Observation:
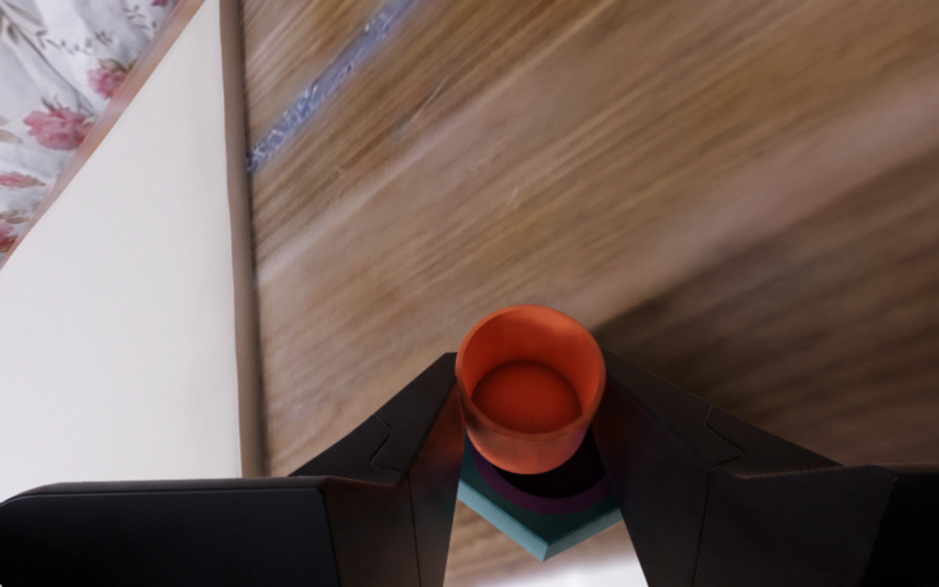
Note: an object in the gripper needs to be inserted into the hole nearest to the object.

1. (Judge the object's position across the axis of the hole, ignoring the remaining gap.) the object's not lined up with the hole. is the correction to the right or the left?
to the right

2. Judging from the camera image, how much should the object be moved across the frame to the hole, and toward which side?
5.8 mm toward the right

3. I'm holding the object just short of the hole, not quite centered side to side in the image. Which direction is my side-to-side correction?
Rightward.

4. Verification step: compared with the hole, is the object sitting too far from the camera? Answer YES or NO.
YES

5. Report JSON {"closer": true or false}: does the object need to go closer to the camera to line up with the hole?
{"closer": true}

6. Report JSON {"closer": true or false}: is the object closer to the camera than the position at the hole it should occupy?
{"closer": false}

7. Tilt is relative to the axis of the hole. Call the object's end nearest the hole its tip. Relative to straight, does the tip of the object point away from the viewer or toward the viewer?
away

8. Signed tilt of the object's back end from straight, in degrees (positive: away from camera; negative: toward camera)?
-2°

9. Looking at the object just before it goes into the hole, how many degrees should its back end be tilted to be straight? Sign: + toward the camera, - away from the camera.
-2°
